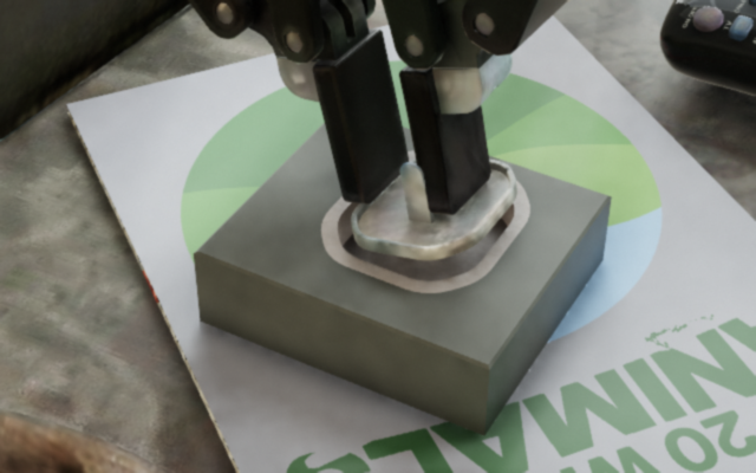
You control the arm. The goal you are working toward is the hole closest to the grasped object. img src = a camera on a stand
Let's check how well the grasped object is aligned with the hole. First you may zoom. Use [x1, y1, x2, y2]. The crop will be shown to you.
[210, 30, 560, 380]
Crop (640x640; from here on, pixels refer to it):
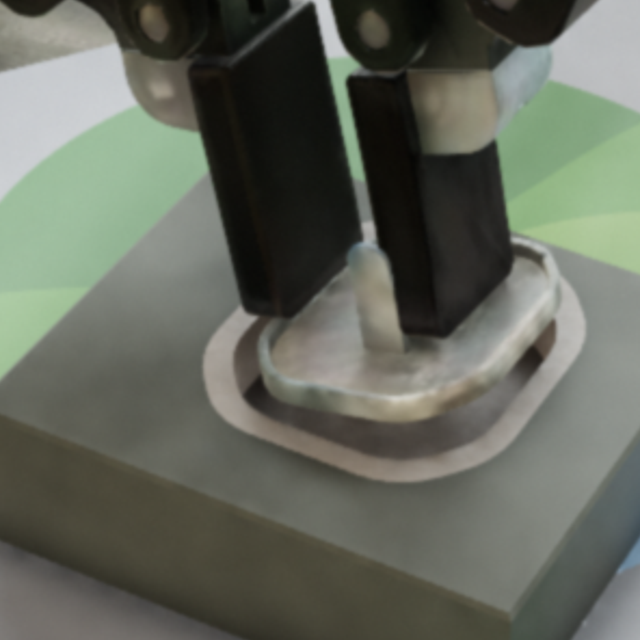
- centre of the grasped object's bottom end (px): x=412, y=331
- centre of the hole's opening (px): x=395, y=343
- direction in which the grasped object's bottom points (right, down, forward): [0.18, 0.83, 0.53]
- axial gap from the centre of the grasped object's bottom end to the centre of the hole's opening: 4 mm
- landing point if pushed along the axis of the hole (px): x=411, y=358
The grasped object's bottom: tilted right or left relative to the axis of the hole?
right
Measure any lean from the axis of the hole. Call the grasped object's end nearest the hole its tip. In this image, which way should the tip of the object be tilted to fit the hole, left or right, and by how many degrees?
Left, 11 degrees
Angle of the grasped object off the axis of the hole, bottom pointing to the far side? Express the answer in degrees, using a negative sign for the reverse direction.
-7
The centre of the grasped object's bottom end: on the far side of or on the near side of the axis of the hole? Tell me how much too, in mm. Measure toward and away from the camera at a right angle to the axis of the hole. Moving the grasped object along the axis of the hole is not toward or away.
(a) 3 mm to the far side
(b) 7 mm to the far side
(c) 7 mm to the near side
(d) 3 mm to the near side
d
